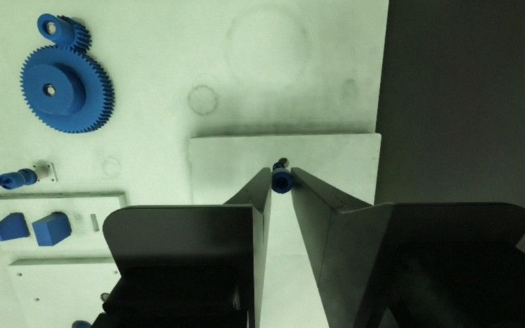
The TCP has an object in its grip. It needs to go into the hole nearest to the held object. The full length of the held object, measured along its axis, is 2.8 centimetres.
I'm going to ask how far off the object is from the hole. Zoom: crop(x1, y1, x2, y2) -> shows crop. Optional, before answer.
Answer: crop(220, 100, 320, 200)
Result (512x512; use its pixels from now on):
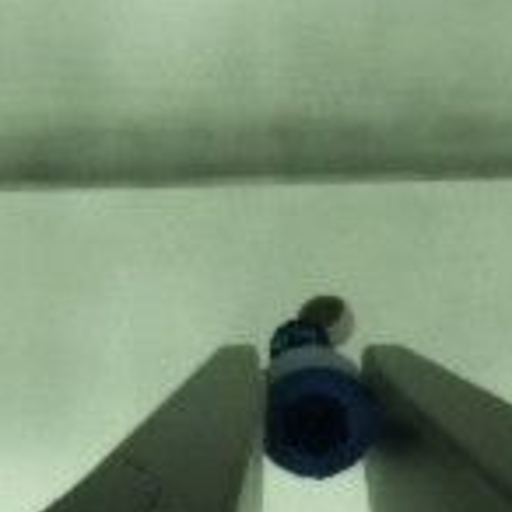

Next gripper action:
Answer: Shift the object 6.4 mm to the right and 3.4 mm toward the bottom of the picture. Then guide it straight in.
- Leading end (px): (299, 347)
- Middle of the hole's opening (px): (325, 323)
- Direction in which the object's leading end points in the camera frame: [0.02, -0.26, 0.96]

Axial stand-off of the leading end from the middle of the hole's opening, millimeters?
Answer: Unclear from nearly end-on: about 23 to 40 mm. A look from the side would settle it.
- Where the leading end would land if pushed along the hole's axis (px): (284, 301)
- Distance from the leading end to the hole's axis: 7.2 mm
